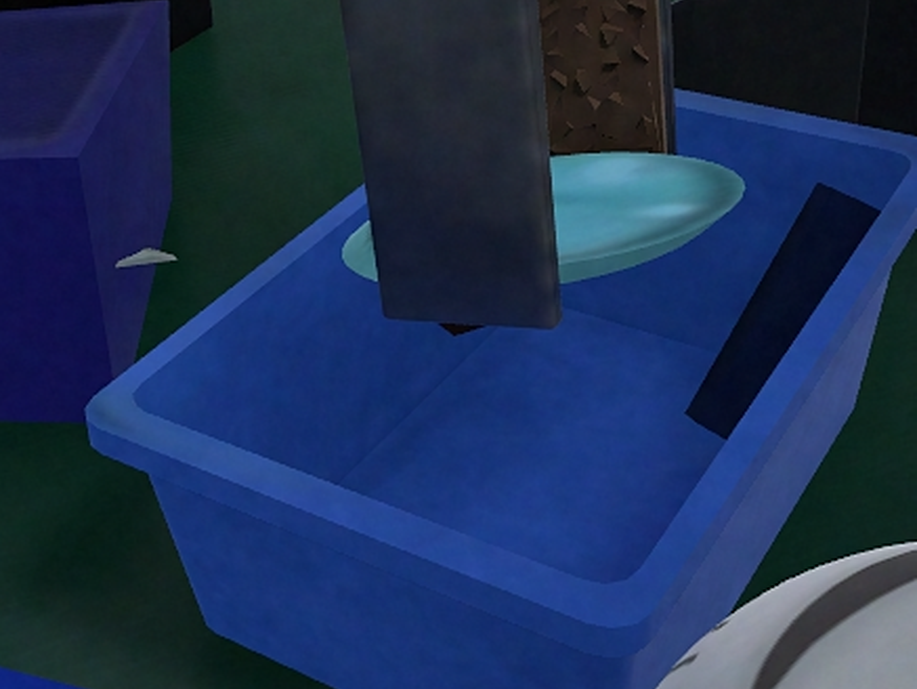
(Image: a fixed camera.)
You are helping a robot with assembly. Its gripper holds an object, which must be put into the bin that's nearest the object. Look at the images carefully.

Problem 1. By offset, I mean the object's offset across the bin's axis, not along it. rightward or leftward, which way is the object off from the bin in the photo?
leftward

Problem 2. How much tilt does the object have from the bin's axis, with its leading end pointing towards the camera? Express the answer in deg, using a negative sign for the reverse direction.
11

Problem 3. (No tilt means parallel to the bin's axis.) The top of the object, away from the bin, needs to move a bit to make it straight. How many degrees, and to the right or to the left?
6° to the right

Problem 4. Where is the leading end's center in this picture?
(527, 229)

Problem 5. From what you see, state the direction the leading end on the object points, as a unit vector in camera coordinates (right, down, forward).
[0.18, 0.94, 0.29]

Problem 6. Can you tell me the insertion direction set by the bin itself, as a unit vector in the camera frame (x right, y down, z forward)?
[0.13, 0.86, 0.49]

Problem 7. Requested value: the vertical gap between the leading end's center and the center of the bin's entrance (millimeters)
9.6

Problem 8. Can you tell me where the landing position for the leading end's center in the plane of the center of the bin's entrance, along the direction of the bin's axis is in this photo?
(527, 279)
